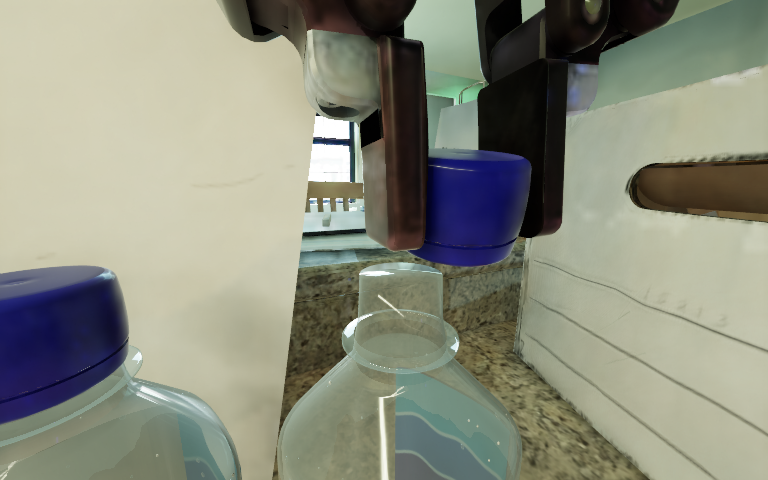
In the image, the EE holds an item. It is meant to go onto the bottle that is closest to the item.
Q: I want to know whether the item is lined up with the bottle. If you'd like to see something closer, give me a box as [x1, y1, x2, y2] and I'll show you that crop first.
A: [310, 20, 700, 410]
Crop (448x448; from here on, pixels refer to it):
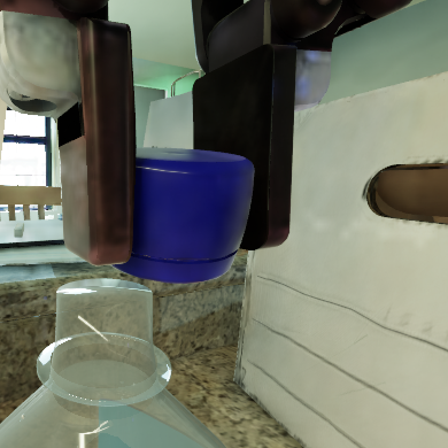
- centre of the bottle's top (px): [104, 290]
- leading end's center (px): [162, 254]
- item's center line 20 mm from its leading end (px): [174, 162]
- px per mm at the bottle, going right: 4.2
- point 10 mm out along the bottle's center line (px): [104, 249]
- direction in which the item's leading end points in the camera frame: [-0.03, 0.92, 0.38]
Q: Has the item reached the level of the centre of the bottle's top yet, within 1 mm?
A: no
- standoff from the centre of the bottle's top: 10 mm
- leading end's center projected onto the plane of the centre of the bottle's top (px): [160, 296]
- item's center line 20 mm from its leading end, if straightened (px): [166, 162]
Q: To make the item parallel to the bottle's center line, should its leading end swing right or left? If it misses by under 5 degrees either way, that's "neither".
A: neither
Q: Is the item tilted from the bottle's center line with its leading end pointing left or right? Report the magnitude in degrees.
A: left, 3 degrees
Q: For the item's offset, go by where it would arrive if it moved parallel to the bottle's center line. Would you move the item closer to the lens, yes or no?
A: No
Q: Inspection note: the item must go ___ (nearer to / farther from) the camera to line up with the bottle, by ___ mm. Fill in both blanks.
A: Farther from, 2 mm
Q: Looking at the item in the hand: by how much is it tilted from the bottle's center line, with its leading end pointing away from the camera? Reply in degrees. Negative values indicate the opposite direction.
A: 11
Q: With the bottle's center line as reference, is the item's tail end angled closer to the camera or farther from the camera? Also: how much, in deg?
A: closer, 11 degrees
